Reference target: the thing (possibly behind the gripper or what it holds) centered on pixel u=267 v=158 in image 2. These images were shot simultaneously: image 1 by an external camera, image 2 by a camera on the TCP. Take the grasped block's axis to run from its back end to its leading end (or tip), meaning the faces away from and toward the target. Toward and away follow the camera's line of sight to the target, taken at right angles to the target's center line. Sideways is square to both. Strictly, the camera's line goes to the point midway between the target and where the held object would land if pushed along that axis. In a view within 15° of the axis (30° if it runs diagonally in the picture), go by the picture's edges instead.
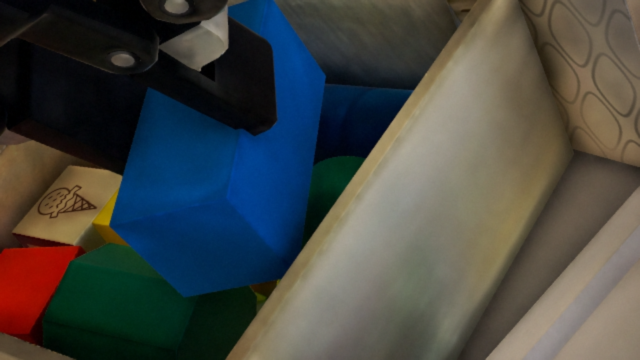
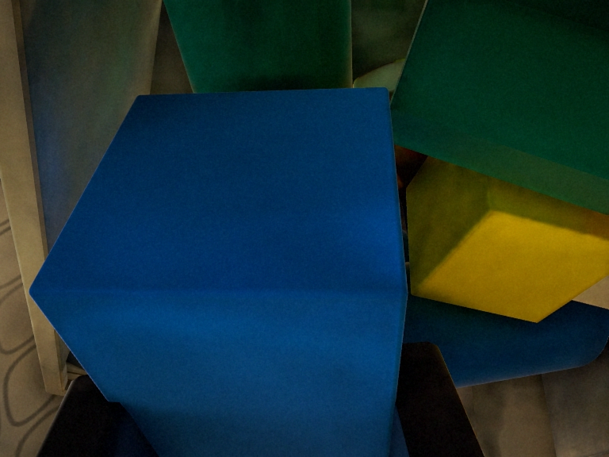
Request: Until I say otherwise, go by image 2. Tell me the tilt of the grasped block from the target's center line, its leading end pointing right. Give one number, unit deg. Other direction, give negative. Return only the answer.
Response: 0
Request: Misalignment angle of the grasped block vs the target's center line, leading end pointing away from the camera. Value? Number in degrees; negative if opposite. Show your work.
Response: If it were straight, the grasped block would be seen about 57° from end-on
It's seen about 49° from end-on
Its back end leans 57 - 49 = 8° closer to the camera, so its leading end points farther from the camera
=> 8
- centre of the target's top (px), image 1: (314, 240)
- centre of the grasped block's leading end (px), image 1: (258, 181)
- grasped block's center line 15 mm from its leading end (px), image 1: (225, 142)
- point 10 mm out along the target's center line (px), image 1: (296, 212)
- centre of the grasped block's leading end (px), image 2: (285, 260)
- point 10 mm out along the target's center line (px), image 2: (259, 201)
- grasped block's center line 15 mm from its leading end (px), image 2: (274, 345)
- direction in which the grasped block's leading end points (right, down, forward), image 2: [0.06, -0.71, 0.70]
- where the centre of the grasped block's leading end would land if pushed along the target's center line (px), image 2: (297, 163)
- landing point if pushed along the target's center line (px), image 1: (296, 239)
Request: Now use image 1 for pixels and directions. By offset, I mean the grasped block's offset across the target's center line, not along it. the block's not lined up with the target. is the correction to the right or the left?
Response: to the right
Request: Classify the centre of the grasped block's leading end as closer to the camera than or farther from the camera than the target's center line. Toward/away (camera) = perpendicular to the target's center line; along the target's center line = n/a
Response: farther
